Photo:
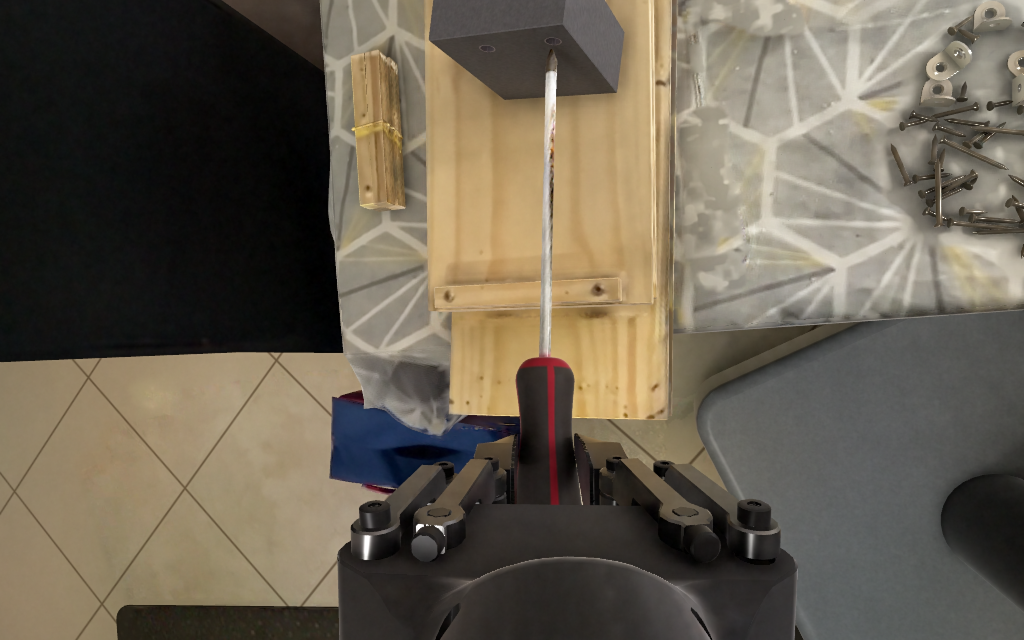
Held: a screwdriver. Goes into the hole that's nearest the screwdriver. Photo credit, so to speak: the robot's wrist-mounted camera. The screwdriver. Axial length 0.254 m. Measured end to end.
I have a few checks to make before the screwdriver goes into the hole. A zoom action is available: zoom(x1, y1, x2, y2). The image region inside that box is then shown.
zoom(500, 30, 600, 130)
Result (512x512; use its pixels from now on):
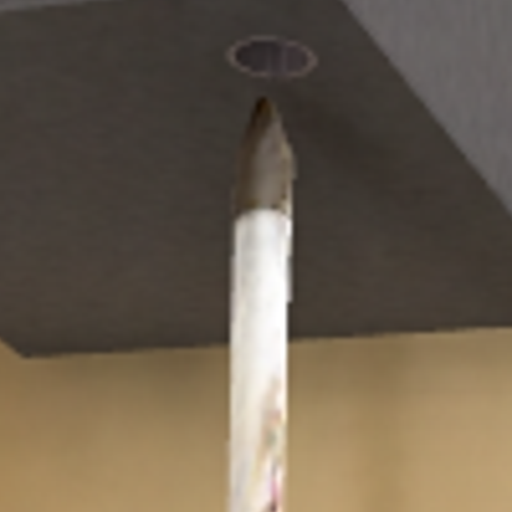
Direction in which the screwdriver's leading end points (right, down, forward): [0.01, -0.97, 0.23]

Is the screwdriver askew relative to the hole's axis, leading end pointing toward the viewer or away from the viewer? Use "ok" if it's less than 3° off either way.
Away

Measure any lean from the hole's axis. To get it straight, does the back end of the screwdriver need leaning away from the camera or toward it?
Away from the camera

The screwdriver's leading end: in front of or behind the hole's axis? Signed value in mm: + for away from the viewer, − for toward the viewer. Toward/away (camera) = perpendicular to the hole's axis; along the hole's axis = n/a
3.7

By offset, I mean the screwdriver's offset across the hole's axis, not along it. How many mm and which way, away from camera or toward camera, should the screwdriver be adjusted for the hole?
3.7 mm toward the camera.

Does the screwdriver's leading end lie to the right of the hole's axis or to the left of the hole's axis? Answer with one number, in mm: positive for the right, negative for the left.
-0.2
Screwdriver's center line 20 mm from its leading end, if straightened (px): (236, 324)
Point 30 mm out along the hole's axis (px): (230, 394)
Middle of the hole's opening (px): (271, 57)

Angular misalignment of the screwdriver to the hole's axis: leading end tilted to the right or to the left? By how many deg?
6° left

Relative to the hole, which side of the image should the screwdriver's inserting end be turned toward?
Right
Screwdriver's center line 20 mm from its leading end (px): (265, 297)
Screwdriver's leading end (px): (264, 102)
